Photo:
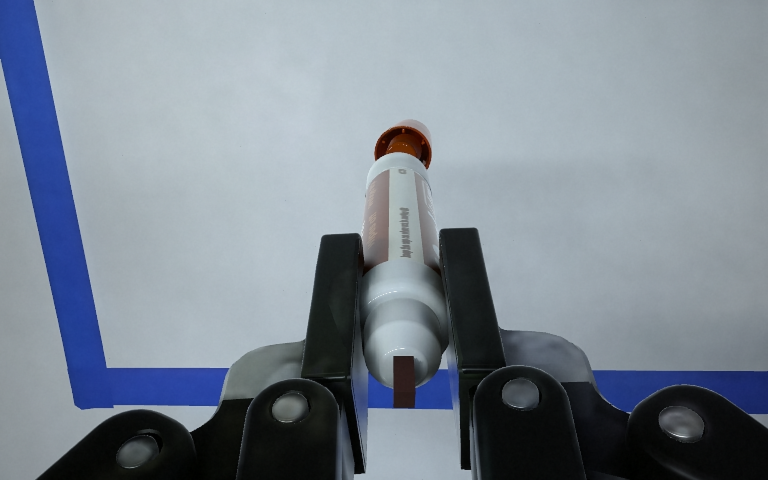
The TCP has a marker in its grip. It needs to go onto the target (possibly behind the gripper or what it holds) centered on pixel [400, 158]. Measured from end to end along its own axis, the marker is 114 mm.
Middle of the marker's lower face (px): (398, 182)
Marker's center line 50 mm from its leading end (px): (399, 243)
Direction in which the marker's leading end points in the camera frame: [0.01, -0.34, 0.94]
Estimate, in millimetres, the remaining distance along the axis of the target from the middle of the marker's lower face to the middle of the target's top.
Hard to tell when looking along the axis: roughly 7 to 31 mm. A look from the side would help.
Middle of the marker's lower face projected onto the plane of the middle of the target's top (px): (406, 165)
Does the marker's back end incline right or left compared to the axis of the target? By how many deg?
Right, 7°
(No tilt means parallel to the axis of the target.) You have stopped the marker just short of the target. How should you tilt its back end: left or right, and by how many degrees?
Left, 7°
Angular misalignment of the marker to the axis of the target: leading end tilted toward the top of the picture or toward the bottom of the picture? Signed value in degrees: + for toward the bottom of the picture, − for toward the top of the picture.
-1
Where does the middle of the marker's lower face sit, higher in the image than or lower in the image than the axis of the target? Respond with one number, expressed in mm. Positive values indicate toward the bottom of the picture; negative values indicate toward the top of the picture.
2.3
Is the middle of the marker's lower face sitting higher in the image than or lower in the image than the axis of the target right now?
Lower
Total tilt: 7°
